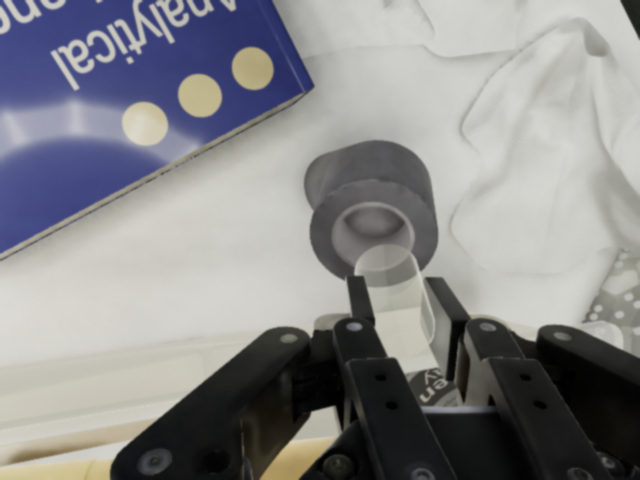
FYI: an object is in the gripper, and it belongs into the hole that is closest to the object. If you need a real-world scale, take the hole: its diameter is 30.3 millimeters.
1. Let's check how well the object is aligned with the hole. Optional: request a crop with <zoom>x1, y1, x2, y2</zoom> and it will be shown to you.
<zoom>250, 140, 500, 390</zoom>
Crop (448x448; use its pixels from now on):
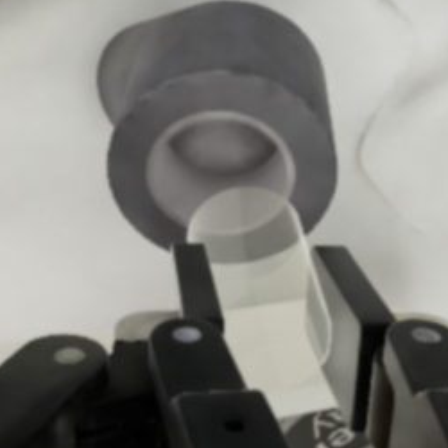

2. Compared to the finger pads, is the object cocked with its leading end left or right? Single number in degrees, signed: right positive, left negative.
+1

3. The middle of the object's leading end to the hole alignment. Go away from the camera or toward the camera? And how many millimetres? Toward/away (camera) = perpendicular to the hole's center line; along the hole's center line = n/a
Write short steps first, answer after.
Leading end at (243, 235), hole at (219, 176)
Gap along the axis ≈ 3.4 mm
Pushed straight in, it lands at (244, 226)
Its miss has a component of 48.8 px away from the camera
Scale that way ≈ 3.54 px/mm
Offset = 48.8 / 3.54 = 13.8 mm
Answer: 13.8 mm toward

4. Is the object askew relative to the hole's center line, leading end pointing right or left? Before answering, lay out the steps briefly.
Leading end at (243, 235)
30 mm back along its center line: (263, 319)
If it were straight, that would be at (241, 324)
The difference has a component of 21.6 px right
At about 5.02 px/mm, that's 21.6 / 5.02 = 4.3 mm
Its rear end leans asin(4.3 / 30) = 8° that way, so its leading end points left
Answer: Left

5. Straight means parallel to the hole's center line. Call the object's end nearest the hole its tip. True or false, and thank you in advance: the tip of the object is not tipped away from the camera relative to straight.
False
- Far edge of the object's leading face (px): (241, 280)
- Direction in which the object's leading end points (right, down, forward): [0.00, -0.50, 0.86]
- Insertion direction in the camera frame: [0.14, -0.54, 0.83]
